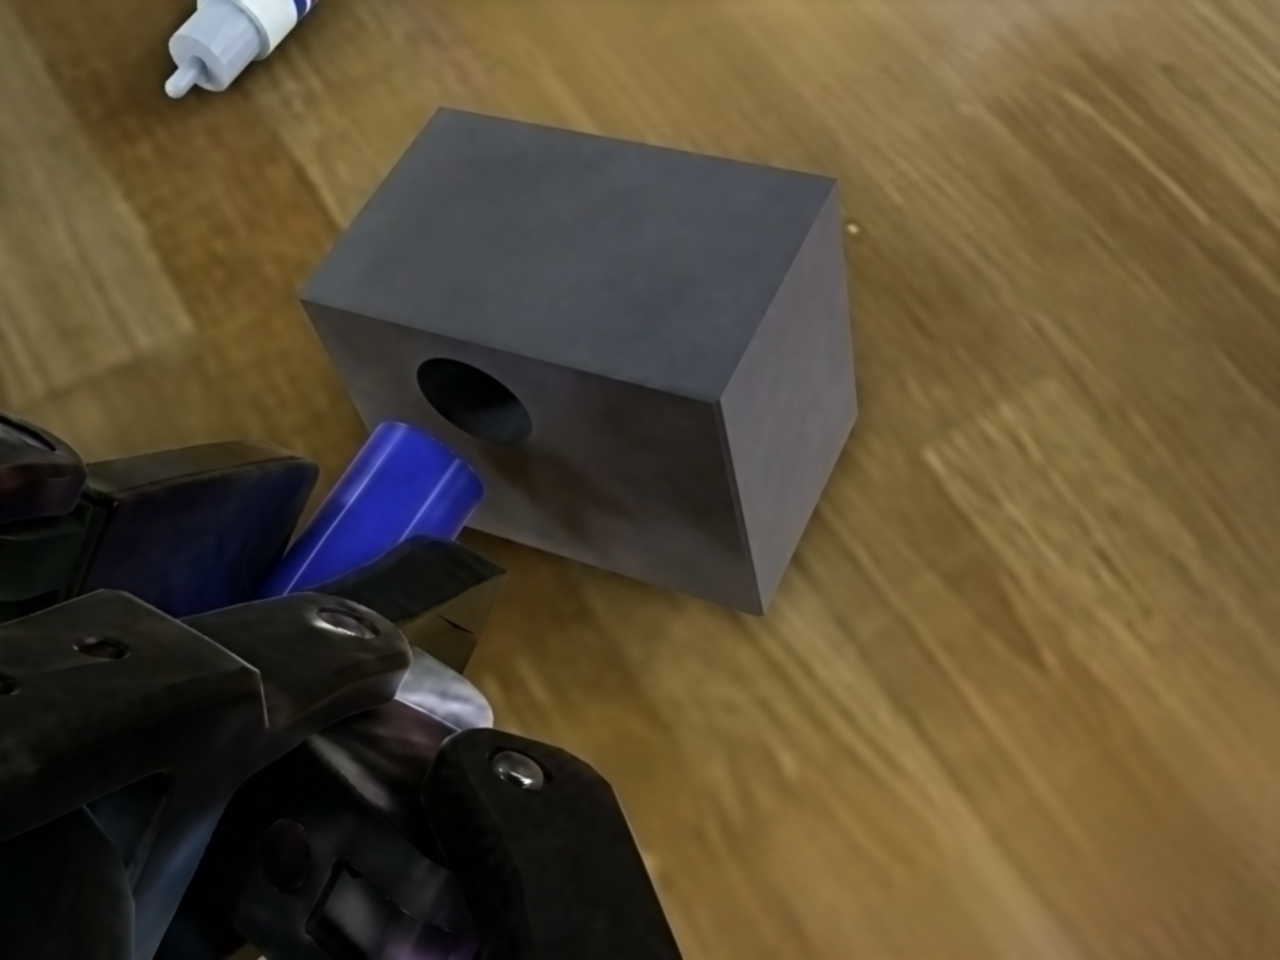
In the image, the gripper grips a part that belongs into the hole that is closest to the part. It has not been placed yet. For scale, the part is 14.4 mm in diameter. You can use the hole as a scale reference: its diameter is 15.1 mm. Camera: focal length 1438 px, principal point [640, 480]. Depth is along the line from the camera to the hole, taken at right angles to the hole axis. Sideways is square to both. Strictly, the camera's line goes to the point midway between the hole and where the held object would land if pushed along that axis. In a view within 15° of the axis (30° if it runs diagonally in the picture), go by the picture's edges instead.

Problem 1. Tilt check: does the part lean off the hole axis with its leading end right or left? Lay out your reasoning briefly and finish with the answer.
Leading end at [431, 460]
10 mm back along its center line: [383, 529]
If it were straight, that would be at [387, 528]
The difference has a component of 2.9 px left
At about 8.96 px/mm, that's 2.9 / 8.96 = 0.3 mm
Its rear end leans asin(0.3 / 10) = 2° that way, so its leading end points right
So: right
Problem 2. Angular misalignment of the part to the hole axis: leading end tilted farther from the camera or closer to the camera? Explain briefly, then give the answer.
If it were straight, the part would be seen about 65° from end-on
It's seen about 71° from end-on
Its rear end leans 71 - 65 = 6° farther from the camera, so its leading end points closer to the camera
So: closer
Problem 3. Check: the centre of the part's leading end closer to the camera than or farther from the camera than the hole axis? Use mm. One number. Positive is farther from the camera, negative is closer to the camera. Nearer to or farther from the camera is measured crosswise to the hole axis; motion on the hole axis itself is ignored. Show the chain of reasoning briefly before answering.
Leading end at [431, 460], hole at [474, 403]
Gap along the axis ≈ 7.5 mm
Pushed straight in, it lands at [463, 411]
Its miss has a component of 13.6 px farther from the camera
Scale that way ≈ 3.97 px/mm
Offset = 13.6 / 3.97 = 3.4 mm
So: 3.4
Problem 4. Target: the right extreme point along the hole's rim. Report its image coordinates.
[529, 438]
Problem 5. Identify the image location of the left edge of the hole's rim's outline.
[418, 367]
